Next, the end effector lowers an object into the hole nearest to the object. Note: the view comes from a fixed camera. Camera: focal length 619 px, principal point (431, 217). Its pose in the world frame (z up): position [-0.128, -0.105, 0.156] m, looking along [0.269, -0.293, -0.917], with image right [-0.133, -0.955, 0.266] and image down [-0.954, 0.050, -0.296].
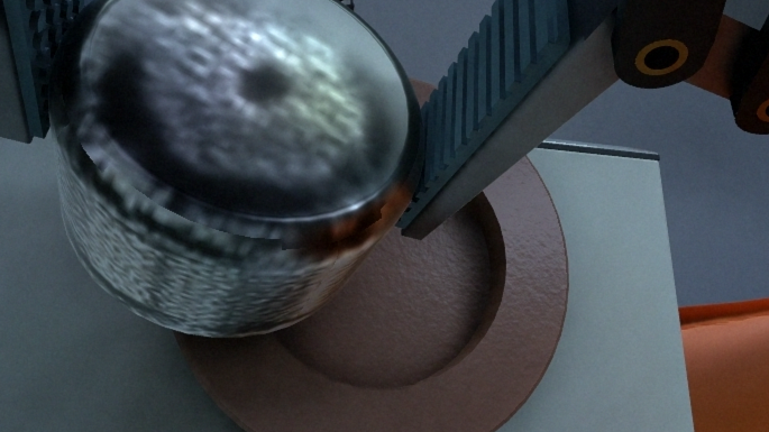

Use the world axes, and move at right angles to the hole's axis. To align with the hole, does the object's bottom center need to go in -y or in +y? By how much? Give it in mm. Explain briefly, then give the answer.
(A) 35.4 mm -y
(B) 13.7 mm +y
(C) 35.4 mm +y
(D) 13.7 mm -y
Move right ≈ 37.4 mm, along [-0.35, -0.94, 0.00]
Move away from the camera ≈ 0.8 mm, along [0.94, -0.35, 0.00]
y: 37.4 × -0.94 + 0.8 × -0.35 = -35.4 mm
So: A
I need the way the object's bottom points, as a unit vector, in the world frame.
[-0.17, 0.19, -0.97]
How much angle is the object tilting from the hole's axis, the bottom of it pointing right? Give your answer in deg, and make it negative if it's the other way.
-7
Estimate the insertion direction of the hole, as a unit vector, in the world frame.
[0.00, 0.00, -1.00]
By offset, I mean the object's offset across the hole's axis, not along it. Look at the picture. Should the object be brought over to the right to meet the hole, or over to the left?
right
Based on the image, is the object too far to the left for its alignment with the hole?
Yes
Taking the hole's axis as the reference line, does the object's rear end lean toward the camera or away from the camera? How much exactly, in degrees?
13° away
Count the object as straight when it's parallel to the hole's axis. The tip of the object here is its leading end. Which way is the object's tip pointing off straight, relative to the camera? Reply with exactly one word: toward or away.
toward
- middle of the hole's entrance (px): (383, 252)
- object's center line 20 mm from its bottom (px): (245, 149)
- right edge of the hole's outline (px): (504, 288)
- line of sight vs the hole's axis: 18°
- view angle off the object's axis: 30°
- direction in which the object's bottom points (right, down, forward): [-0.41, 0.46, 0.79]
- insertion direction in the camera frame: [-0.27, 0.30, 0.92]
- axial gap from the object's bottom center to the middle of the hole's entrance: 9.0 mm
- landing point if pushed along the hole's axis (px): (230, 210)
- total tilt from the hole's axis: 15°
